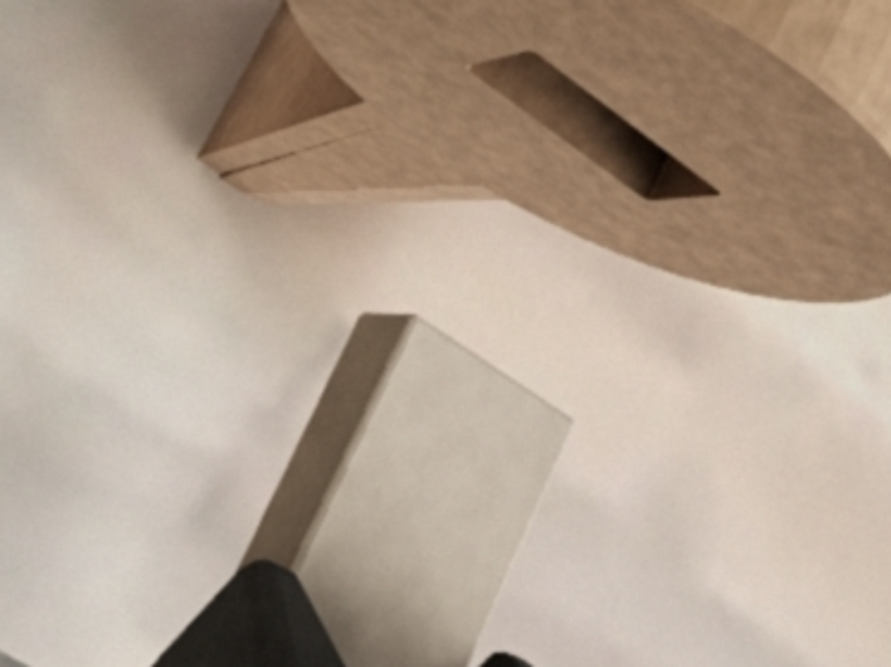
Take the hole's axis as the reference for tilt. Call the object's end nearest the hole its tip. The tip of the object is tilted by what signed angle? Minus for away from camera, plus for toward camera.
-3°

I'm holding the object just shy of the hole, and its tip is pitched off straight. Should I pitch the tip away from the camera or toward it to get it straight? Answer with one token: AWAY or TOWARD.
TOWARD

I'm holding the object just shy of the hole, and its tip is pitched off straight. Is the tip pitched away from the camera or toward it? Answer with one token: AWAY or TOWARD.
AWAY

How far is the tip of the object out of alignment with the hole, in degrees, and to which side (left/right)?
2 degrees, left
